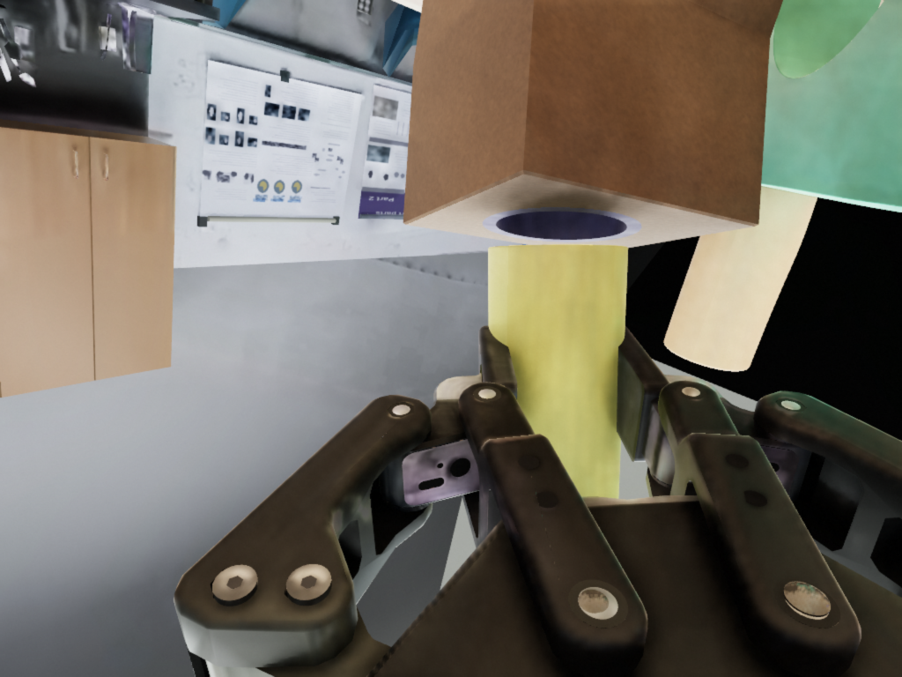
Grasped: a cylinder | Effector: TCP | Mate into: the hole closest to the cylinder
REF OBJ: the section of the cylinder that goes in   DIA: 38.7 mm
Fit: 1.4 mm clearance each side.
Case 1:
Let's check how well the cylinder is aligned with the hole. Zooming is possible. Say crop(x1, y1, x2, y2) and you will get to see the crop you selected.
crop(350, 140, 750, 540)
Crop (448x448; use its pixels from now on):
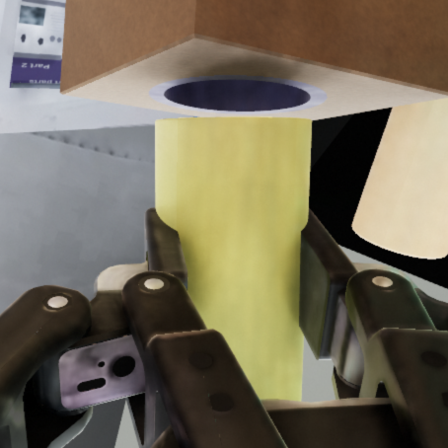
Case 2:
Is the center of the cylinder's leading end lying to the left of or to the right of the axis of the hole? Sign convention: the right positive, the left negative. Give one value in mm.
-0.8
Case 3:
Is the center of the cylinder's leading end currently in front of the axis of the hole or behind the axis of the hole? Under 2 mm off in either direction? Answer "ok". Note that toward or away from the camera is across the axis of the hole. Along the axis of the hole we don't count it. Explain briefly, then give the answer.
Leading end at [231, 120], hole at [235, 97]
Gap along the axis ≈ 10.7 mm
Pushed straight in, it lands at [234, 76]
Its miss has a component of 20.4 px toward the viewer
Scale that way ≈ 0.86 px/mm
Offset = 20.4 / 0.86 = 23.7 mm
So: In front
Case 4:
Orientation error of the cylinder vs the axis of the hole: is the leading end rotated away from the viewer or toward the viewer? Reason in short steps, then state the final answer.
If it were straight, the cylinder would be seen about 80° from end-on
It's seen about 88° from end-on
Its back end leans 88 - 80 = 8° away from the viewer, so its leading end points toward the viewer
So: Toward
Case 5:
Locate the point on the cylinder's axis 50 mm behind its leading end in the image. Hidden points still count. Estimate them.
[226, 317]
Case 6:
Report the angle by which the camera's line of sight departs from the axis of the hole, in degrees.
78 degrees
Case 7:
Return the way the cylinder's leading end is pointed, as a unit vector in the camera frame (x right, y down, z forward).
[0.00, -0.99, -0.12]
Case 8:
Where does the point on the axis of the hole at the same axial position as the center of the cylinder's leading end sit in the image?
[233, 134]
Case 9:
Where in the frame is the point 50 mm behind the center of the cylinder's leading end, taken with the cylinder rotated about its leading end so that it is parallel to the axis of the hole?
[218, 322]
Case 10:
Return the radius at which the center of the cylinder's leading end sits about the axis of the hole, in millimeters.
23.7 mm
